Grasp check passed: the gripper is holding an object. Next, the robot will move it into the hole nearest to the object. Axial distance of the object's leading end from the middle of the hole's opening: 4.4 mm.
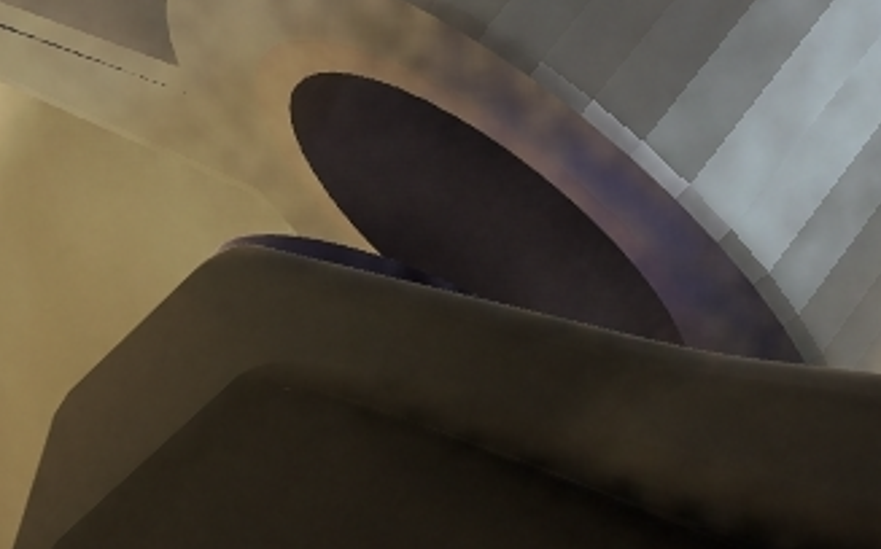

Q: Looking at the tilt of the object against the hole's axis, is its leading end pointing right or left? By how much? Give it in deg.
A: Left, 15°

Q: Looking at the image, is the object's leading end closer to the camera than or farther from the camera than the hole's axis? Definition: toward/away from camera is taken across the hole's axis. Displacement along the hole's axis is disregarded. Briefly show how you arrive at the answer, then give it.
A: Leading end at (409, 341), hole at (485, 247)
Gap along the axis ≈ 4.4 mm
Pushed straight in, it lands at (471, 264)
Its miss has a component of 21.6 px farther from the camera
Scale that way ≈ 7.84 px/mm
Offset = 21.6 / 7.84 = 2.8 mm
=> Farther

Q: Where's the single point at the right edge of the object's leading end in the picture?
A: (602, 430)

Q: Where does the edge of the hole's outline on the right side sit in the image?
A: (678, 403)

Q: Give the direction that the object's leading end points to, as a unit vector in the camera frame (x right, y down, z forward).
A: [0.37, -0.86, 0.35]

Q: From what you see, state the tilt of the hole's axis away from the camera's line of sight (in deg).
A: 70°

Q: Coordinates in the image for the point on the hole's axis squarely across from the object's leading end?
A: (421, 326)
